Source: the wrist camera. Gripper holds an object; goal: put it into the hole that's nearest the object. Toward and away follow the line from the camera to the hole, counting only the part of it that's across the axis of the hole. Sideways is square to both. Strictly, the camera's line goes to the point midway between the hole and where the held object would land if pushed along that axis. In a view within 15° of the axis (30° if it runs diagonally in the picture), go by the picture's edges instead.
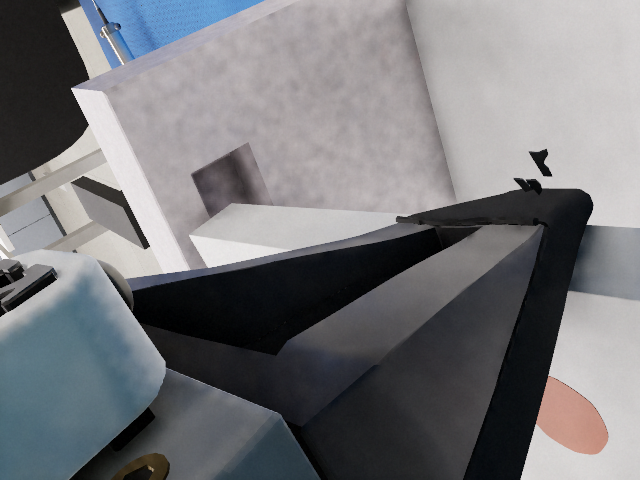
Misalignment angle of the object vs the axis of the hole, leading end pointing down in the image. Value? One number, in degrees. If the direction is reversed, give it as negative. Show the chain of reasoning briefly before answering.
Leading end at [253, 294]
50 mm back along its center line: [363, 322]
If it were straight, that would be at [356, 349]
The difference has a component of 28.0 px up in the image
At about 4.17 px/mm, that's 28.0 / 4.17 = 6.7 mm
Its rear end leans asin(6.7 / 50) = 8° that way, so its leading end points down in the image
Answer: 8
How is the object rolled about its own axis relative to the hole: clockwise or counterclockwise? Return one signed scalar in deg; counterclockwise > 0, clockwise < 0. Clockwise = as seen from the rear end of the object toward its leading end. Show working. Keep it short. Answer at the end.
Across its leading end, its midline runs from [233, 311] to [273, 278]
Matched to the hole, that would run from [232, 309] to [273, 279]
So it's rolled about 4° counterclockwise
Answer: 4
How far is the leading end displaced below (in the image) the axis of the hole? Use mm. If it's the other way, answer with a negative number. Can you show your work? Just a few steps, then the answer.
Leading end at [253, 294], hole at [255, 242]
Gap along the axis ≈ 7.6 mm
Pushed straight in, it lands at [241, 287]
Its miss has a component of 46.8 px down in the image
Scale that way ≈ 3.27 px/mm
Offset = 46.8 / 3.27 = 14.3 mm
Answer: 14.3
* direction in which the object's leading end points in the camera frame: [-0.60, -0.07, 0.79]
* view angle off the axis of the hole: 32°
